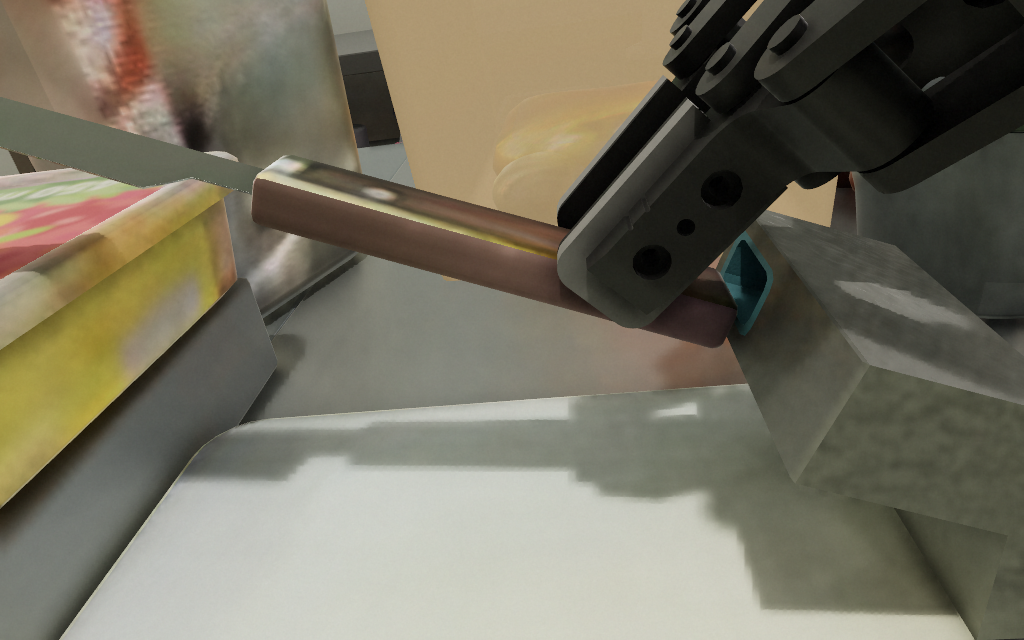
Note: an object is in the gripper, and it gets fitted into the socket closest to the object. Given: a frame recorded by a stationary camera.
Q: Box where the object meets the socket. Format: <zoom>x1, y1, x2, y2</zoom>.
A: <zoom>390, 120, 780, 510</zoom>
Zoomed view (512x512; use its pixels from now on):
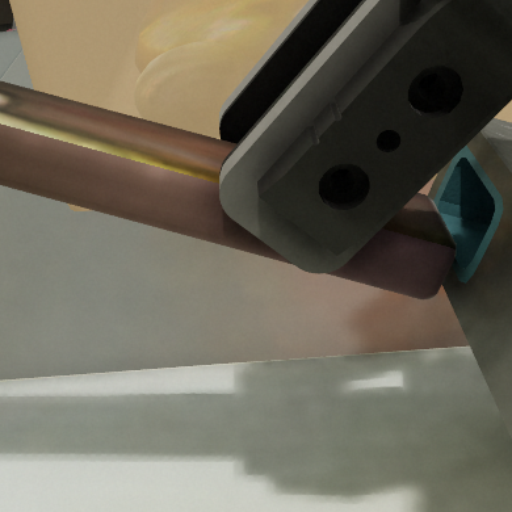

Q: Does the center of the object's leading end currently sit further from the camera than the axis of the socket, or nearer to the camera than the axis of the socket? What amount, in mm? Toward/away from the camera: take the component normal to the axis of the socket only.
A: 2 mm further

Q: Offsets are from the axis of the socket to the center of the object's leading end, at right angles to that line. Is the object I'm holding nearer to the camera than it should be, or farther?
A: It's farther than it should be.

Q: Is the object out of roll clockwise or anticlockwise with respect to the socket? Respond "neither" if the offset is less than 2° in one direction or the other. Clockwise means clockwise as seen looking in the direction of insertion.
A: neither

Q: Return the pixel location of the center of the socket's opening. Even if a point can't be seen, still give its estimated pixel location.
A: (463, 210)

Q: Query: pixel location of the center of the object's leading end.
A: (436, 248)

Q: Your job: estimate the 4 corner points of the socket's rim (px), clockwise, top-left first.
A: (462, 151), (499, 207), (464, 275), (433, 213)

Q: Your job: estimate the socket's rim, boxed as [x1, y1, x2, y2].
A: [433, 151, 499, 275]

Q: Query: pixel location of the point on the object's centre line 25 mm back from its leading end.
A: (289, 208)

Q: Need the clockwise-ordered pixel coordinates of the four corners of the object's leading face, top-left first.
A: (435, 195), (465, 250), (437, 306), (411, 247)

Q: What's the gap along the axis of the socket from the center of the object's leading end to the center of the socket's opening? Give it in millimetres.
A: 1 mm

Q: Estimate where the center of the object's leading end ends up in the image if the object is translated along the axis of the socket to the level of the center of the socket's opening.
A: (444, 250)
